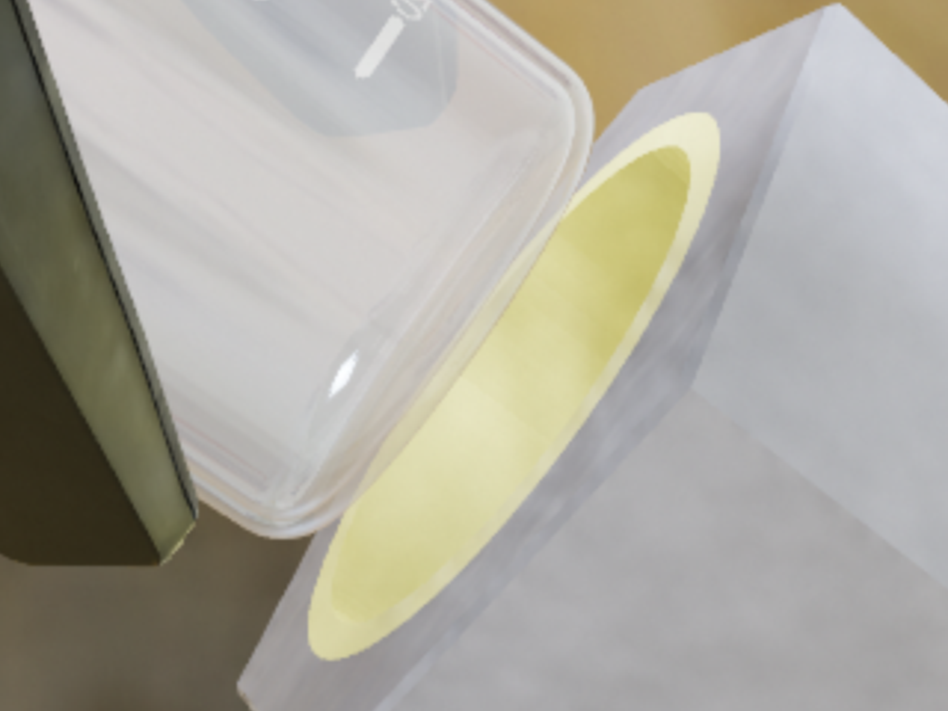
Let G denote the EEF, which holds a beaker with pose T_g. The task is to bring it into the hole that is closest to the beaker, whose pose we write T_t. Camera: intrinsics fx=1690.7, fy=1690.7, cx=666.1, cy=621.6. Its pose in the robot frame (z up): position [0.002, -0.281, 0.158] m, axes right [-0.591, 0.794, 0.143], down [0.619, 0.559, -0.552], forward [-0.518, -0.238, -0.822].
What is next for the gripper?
Swing the beaker's tail end 4 degrees nearer to the camera, pivoting on its leading end. Then push it straight in.
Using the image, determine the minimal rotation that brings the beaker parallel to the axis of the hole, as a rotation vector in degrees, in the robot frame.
[-4, 0, 2]
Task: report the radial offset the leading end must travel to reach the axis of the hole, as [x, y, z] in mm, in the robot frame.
[0.4, -0.2, -0.6]
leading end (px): (453, 334)
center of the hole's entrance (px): (500, 380)
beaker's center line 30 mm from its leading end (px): (98, 77)
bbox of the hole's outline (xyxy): [331, 147, 690, 622]
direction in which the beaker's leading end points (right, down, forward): [0.78, 0.54, 0.31]
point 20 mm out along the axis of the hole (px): (279, 216)
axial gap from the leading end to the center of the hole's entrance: 5.0 mm
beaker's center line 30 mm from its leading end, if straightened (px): (100, 70)
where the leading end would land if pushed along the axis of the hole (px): (506, 374)
